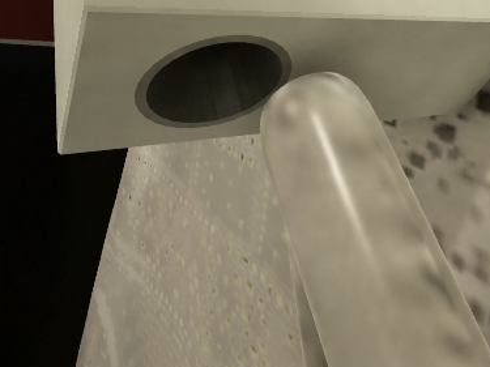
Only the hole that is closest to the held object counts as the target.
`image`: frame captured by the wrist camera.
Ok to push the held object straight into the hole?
Not yet. Shift the held object 10.9 mm left and 3.8 mm closer to the camera. Then guide it straight in.
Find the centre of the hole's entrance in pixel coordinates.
[217, 85]
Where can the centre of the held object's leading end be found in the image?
[304, 93]
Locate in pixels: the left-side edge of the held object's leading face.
[259, 109]
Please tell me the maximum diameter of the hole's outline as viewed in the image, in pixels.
140
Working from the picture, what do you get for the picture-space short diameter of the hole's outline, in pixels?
74
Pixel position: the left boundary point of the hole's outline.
[149, 107]
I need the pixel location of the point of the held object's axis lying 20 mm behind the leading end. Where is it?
[358, 230]
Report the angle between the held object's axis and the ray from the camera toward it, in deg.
62
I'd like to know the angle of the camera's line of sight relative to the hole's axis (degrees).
57
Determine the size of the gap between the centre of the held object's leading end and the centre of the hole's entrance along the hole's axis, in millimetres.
3.4
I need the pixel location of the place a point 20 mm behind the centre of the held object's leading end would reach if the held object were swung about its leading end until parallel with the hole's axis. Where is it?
[354, 231]
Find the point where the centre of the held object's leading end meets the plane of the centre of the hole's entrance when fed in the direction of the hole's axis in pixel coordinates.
[297, 74]
